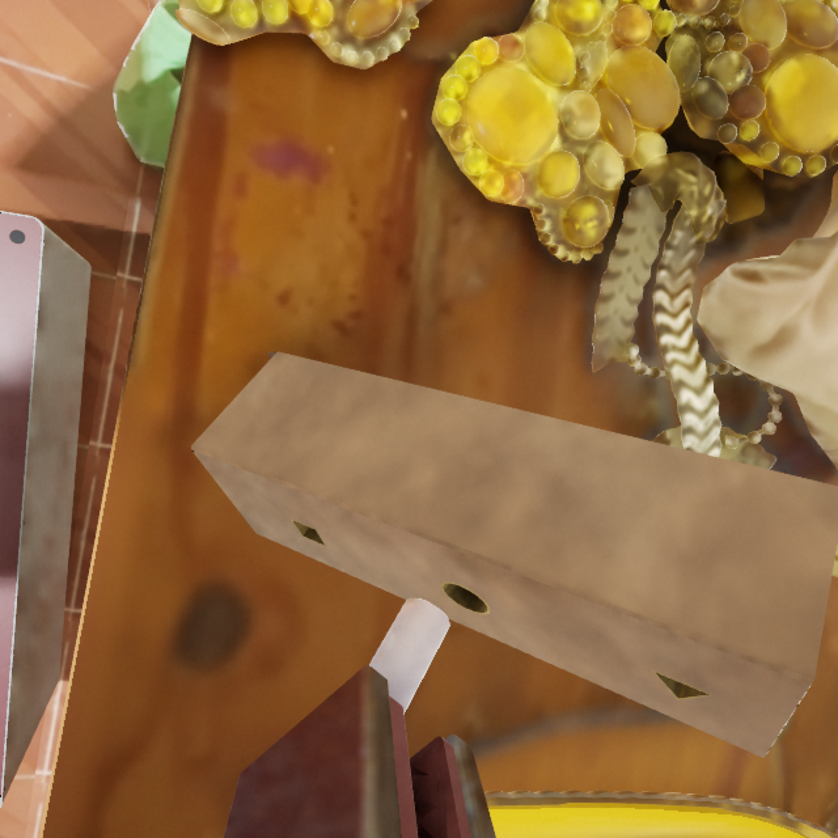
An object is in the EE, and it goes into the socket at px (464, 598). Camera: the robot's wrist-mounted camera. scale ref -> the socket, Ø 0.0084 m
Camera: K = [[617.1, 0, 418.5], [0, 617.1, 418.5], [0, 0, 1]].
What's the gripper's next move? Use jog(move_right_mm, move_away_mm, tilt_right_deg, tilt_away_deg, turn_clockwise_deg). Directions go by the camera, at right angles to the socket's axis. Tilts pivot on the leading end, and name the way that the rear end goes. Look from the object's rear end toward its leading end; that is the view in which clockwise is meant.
jog(3.9, 12.3, 0, 0, 0)
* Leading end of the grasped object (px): (429, 610)
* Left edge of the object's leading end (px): (407, 597)
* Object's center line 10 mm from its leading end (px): (394, 673)
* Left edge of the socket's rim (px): (442, 585)
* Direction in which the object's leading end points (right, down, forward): [0.49, -0.71, 0.51]
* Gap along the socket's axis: 8.4 mm
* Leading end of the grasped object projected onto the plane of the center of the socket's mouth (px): (455, 562)
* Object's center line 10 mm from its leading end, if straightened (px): (395, 673)
